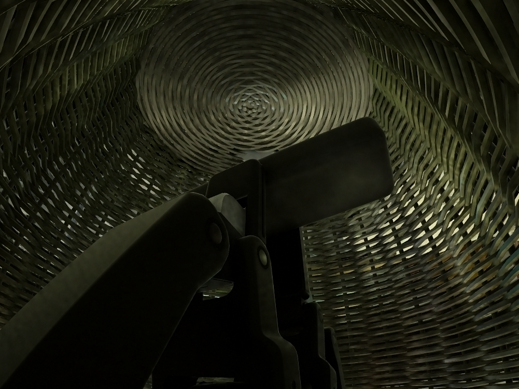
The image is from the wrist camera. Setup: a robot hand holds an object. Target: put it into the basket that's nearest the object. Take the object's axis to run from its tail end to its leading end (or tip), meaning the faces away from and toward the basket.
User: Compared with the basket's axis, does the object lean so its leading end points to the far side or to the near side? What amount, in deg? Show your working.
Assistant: If it were straight, the object would be seen about 53° from end-on
It's seen about 44° from end-on
Its tail end leans 53 - 44 = 9° to the near side, so its leading end points to the far side
Answer: Far side, 9°

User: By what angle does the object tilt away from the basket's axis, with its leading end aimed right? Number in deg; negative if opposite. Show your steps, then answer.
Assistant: Leading end at [269, 185]
10 mm back along its center line: [271, 202]
If it were straight, that would be at [270, 204]
The difference has a component of 0.7 px right
At about 2.37 px/mm, that's 0.7 / 2.37 = 0.3 mm
Its tail end leans asin(0.3 / 10) = 2° that way, so its leading end points left
Answer: -2

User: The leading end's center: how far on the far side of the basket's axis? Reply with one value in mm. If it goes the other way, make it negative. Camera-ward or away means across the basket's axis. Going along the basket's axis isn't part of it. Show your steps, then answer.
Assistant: Leading end at [269, 185], basket at [240, 196]
Gap along the axis ≈ 9.5 mm
Pushed straight in, it lands at [269, 169]
Its miss has a component of 27.1 px to the near side
Scale that way ≈ 1.2 px/mm
Offset = 27.1 / 1.2 = 22.6 mm
Answer: -22.6

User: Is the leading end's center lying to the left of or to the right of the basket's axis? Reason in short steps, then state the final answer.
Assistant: Leading end at [269, 185], basket at [240, 196]
Gap along the axis ≈ 9.5 mm
Pushed straight in, it lands at [269, 169]
Its miss has a component of 28.2 px right
Scale that way ≈ 2.0 px/mm
Offset = 28.2 / 2.0 = 14.1 mm
Answer: Right
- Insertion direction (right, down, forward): [0.02, -0.83, 0.56]
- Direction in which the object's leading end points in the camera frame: [-0.01, -0.73, 0.69]
